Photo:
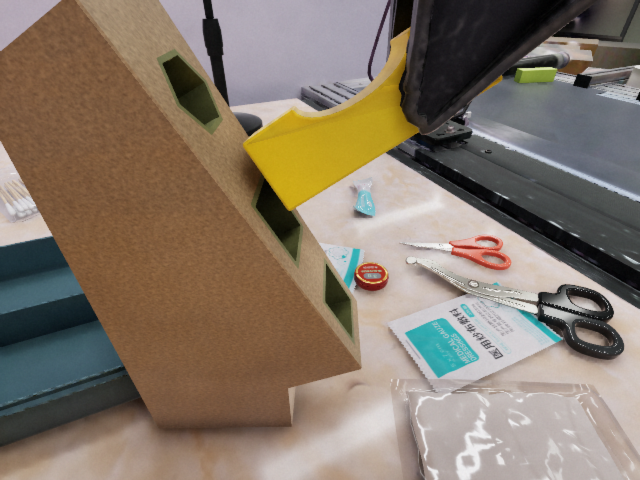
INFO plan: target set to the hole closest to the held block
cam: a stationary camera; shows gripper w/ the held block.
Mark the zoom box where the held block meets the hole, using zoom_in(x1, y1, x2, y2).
zoom_in(130, 0, 500, 370)
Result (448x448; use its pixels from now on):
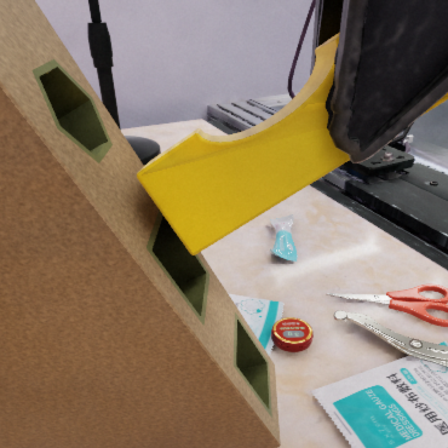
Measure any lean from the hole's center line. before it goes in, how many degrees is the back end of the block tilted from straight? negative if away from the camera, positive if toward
-8°
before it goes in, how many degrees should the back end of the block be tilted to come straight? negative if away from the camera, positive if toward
+8°
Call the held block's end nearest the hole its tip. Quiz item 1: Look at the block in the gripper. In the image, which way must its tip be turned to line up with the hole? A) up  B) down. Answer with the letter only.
A
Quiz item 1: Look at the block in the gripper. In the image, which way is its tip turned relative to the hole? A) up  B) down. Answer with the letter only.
B
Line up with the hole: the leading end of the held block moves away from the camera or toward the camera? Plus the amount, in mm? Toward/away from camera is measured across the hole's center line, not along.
Away, 6.4 mm
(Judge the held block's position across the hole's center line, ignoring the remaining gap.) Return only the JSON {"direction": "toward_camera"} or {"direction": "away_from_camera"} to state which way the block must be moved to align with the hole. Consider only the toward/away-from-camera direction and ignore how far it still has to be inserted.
{"direction": "away_from_camera"}
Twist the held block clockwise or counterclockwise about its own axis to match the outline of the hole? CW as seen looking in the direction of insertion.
Counterclockwise
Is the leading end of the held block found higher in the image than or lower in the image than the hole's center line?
Higher
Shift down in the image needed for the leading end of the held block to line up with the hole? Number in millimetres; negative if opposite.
16.5
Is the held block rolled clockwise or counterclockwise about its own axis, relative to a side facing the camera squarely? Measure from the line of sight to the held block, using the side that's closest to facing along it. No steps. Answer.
Counterclockwise
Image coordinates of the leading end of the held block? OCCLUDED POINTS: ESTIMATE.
(168,208)
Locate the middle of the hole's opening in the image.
(182,263)
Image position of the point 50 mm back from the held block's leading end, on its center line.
(321,108)
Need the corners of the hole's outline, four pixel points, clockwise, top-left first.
(164,210), (206,272), (200,317), (151,250)
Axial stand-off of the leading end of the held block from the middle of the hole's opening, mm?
5.9 mm
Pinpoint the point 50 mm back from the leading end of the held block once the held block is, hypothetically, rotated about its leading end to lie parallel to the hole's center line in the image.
(334,127)
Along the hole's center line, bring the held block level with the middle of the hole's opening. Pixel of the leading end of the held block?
(151,216)
